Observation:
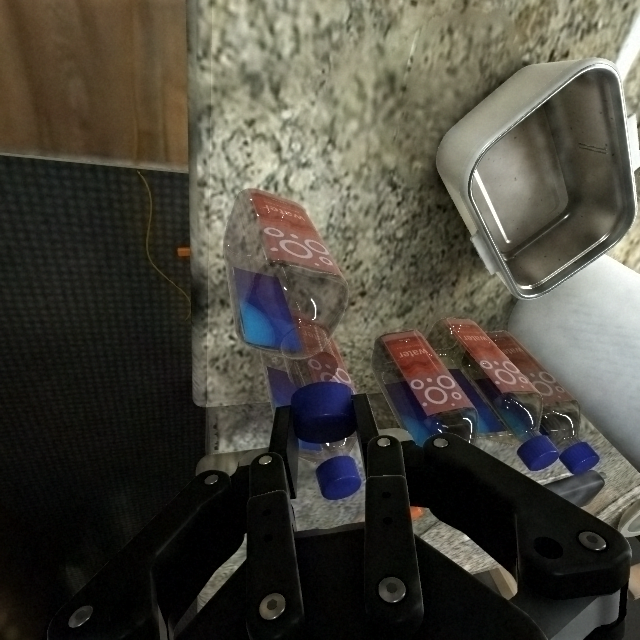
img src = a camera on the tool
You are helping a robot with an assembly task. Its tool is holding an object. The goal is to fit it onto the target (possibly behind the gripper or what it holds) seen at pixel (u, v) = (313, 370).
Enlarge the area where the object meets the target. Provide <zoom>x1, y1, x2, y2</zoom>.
<zoom>230, 300, 370, 440</zoom>
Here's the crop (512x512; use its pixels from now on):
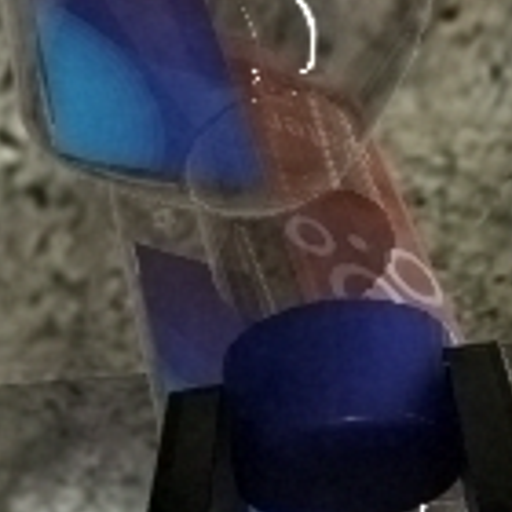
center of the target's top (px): [305, 258]
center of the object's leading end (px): [338, 361]
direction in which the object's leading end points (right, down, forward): [-0.10, -0.75, 0.66]
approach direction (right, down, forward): [-0.26, -0.61, 0.75]

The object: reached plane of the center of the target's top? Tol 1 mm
no
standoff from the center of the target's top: 14.2 mm
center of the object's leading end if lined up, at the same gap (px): [332, 335]
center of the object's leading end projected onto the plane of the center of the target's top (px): [311, 284]
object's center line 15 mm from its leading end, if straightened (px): [370, 452]

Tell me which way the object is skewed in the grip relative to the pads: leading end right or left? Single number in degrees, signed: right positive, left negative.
1

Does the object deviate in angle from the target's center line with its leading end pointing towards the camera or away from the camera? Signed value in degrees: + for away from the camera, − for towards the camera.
-8

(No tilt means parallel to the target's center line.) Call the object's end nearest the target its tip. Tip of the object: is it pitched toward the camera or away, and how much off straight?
Toward, 8°

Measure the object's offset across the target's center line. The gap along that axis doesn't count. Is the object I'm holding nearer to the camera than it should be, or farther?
It's farther than it should be.

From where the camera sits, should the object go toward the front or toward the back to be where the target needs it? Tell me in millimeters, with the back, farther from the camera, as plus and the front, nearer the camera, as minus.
-5.4 mm

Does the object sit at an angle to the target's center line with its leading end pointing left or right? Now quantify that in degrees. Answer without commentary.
right, 11°
